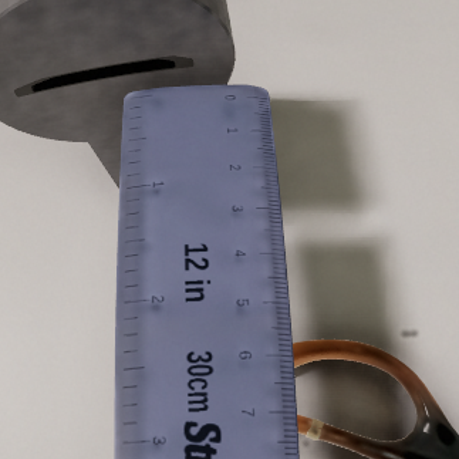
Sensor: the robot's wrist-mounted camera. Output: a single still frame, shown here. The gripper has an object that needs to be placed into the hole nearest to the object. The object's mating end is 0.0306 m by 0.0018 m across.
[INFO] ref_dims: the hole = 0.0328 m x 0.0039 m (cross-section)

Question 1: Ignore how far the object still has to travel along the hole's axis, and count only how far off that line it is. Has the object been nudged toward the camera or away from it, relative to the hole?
Toward it
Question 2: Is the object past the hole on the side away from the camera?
No
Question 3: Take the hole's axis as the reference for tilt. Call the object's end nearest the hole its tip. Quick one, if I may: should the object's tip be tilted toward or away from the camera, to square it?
Toward
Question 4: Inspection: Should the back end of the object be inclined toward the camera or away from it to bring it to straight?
The back end should be inclined 6.5° away from the camera.
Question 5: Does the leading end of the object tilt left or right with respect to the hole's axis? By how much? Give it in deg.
4.0° right
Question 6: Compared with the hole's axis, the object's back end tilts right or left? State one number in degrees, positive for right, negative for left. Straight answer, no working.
-4.0
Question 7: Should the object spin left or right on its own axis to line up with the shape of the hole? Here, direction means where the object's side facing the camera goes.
Left
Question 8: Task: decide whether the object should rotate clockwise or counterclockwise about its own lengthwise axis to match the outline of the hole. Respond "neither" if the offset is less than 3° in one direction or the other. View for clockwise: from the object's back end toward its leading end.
neither
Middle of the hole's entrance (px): x=101, y=73
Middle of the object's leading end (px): x=195, y=87
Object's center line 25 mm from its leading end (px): x=198, y=171
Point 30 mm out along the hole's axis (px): x=106, y=176
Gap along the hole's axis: 9.6 mm
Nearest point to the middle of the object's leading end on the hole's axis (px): x=102, y=103
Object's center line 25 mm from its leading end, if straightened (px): x=206, y=178
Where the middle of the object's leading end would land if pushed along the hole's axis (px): x=192, y=57
